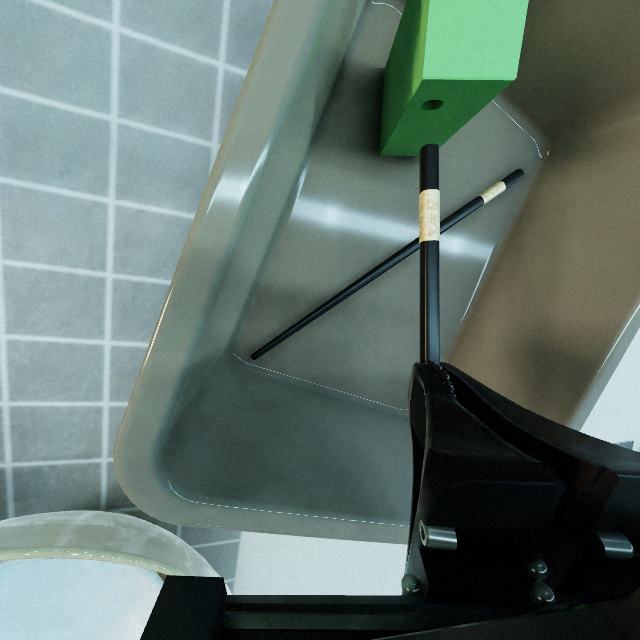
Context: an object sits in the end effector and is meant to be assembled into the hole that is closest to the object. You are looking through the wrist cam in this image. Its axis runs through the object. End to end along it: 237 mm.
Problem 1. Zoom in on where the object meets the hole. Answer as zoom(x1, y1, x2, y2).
zoom(340, 30, 540, 230)
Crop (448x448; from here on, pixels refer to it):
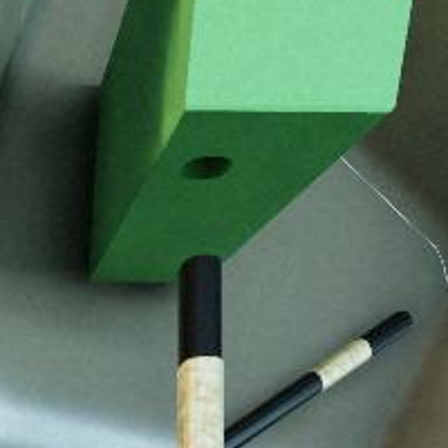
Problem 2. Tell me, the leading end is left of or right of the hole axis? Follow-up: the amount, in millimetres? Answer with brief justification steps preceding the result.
Leading end at (199, 263), hole at (205, 168)
Gap along the axis ≈ 17.4 mm
Pushed straight in, it lands at (210, 155)
Its miss has a component of 4.1 px right
Scale that way ≈ 5.9 px/mm
Offset = 4.1 / 5.9 = 0.7 mm
Answer: right, 0.7 mm
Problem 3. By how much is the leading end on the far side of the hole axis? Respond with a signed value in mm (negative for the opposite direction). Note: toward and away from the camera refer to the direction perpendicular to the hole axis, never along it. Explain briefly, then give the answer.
Leading end at (199, 263), hole at (205, 168)
Gap along the axis ≈ 17.4 mm
Pushed straight in, it lands at (210, 155)
Its miss has a component of 13.2 px closer to the camera
Scale that way ≈ 2.68 px/mm
Offset = 13.2 / 2.68 = 4.9 mm
Answer: -4.9
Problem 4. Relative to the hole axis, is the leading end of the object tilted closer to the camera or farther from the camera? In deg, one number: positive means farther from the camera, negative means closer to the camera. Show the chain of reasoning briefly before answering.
If it were straight, the object would be seen about 73° from end-on
It's seen about 61° from end-on
Its tail end leans 73 - 61 = 12° closer to the camera, so its leading end points farther from the camera
Answer: +12
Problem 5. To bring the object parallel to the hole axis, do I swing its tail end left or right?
left
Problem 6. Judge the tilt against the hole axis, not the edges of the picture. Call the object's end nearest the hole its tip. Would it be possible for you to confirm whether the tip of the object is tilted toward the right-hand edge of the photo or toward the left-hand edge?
It is tilted toward the left-hand edge.
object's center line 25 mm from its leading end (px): (200, 398)
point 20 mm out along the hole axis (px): (193, 287)
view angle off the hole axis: 68°
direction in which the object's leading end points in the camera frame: [0.00, -1.00, 0.00]
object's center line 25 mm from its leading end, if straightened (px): (185, 406)
